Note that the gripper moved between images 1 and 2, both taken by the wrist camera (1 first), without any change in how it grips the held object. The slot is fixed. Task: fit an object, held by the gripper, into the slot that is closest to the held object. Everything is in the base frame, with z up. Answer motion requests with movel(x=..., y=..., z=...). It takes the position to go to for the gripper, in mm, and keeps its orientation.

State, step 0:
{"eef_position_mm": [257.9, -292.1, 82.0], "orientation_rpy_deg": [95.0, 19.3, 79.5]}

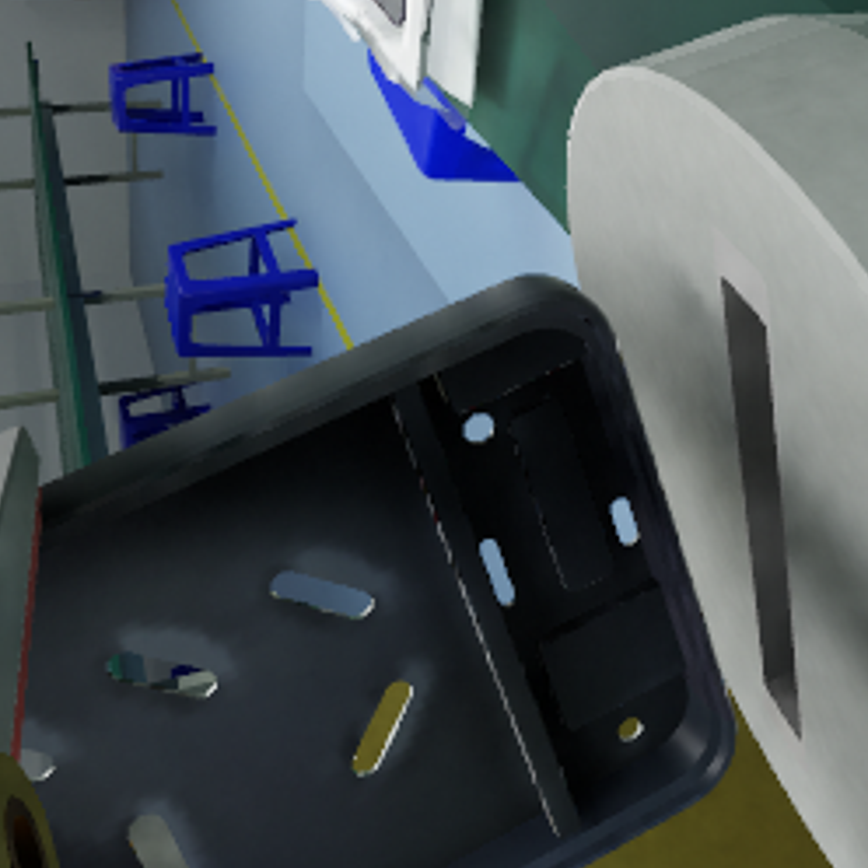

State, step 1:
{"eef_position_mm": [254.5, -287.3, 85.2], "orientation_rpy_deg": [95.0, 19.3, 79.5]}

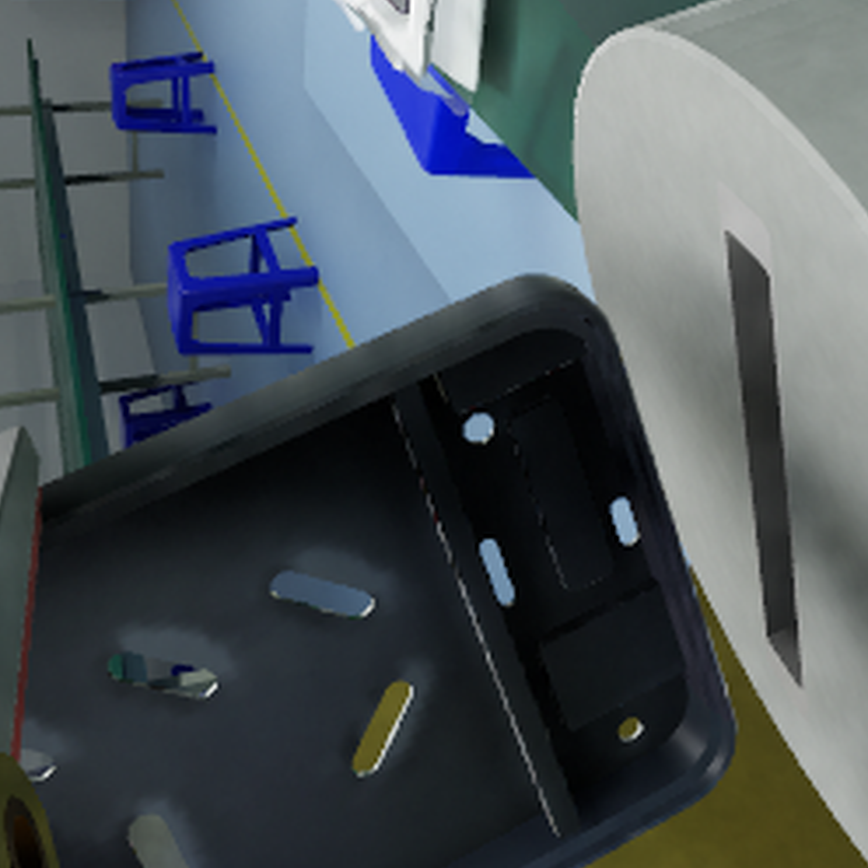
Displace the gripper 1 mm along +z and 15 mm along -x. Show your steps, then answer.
Now at [254.5, -287.3, 85.2]
Move by [-15.0, 0.0, 1.0]
x: 254.5 - 15.0 = 239.5
y: -287.3 + 0.0 = -287.3
z: 85.2 + 1.0 = 86.2
Answer: movel(x=239.5, y=-287.3, z=86.2)
